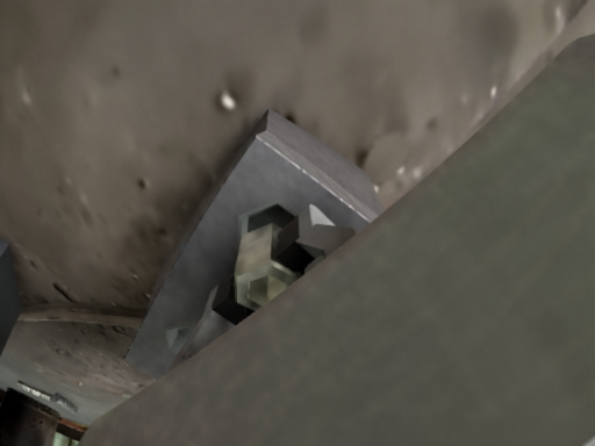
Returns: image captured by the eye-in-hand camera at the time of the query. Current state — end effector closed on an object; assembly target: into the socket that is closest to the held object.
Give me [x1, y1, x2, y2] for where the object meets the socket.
[180, 160, 340, 320]
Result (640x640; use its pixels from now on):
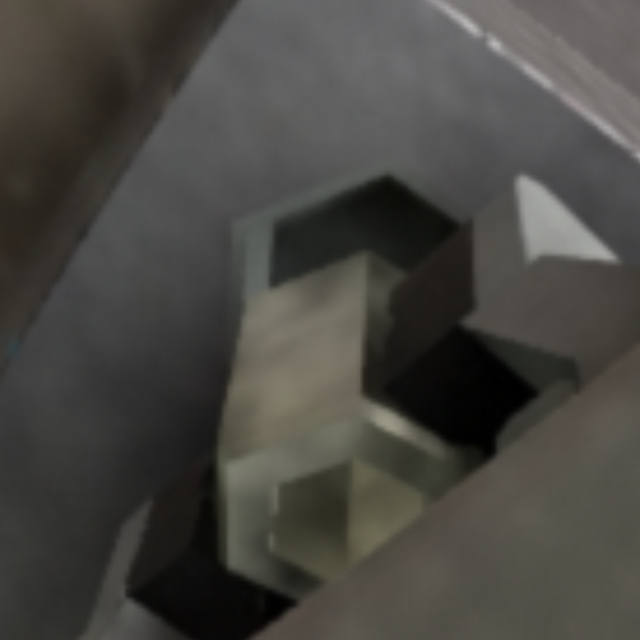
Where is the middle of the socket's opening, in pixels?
(372, 319)
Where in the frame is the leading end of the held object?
(358, 363)
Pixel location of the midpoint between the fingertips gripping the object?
(375, 400)
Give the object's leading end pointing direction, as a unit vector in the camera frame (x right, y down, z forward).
[-0.05, -0.49, 0.87]
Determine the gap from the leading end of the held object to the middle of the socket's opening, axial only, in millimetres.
2.9
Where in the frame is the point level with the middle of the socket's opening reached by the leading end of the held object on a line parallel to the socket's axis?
(362, 349)
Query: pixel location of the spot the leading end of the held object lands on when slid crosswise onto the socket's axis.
(368, 332)
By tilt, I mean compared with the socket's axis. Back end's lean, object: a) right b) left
a
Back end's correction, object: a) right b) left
b
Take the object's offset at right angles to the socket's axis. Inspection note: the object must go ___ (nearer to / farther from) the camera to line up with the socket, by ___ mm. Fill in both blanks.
Nearer to, 3.3 mm
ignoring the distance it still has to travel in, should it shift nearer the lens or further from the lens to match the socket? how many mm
nearer the lens, 3.3 mm
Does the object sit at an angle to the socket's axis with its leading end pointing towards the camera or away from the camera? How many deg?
6.1° towards
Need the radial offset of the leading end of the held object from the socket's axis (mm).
3.3
